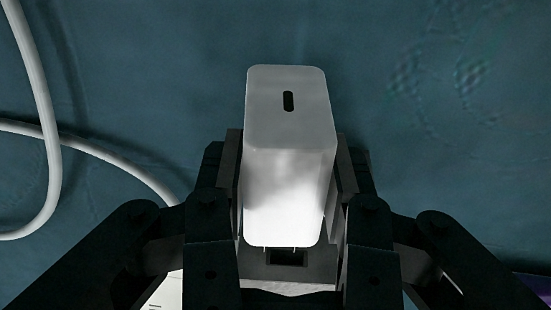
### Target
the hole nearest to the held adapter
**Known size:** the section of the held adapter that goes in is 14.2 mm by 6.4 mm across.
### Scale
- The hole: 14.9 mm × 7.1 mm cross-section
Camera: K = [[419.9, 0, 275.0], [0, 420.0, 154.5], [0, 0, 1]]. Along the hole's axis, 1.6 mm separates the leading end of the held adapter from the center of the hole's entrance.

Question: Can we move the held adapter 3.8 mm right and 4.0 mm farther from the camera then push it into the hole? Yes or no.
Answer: No. That move goes the wrong way. Turn the held adapter 4 degrees clockwise, as seen from its rear end. Shift the held adapter 3.8 mm right and 4.0 mm closer to the camera. Then guide it straight in.

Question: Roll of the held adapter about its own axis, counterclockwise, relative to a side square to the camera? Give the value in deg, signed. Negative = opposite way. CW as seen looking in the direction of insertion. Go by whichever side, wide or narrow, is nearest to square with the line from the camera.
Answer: 6
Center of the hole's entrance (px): (286, 257)
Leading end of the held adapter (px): (278, 246)
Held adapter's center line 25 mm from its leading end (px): (282, 208)
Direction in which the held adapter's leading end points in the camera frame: [-0.05, 0.74, 0.67]
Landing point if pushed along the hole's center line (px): (278, 249)
